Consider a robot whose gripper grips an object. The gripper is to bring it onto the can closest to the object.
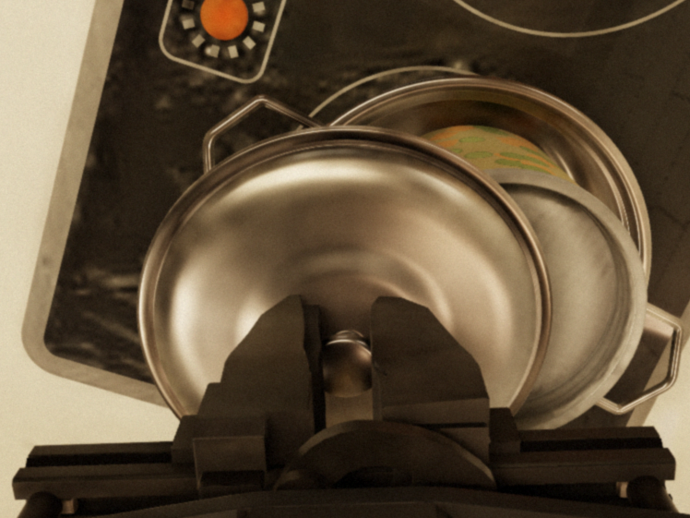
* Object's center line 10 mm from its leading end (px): x=345, y=348
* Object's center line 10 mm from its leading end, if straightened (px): x=345, y=345
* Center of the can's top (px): x=498, y=315
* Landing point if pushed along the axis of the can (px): x=345, y=317
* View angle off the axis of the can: 26°
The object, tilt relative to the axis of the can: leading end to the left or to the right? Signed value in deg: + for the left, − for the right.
-1
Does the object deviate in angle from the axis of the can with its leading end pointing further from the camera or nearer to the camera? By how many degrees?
4° nearer
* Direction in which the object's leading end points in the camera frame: [0.00, -0.41, 0.91]
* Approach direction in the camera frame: [0.00, -0.34, 0.94]
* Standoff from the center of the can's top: 4.4 mm
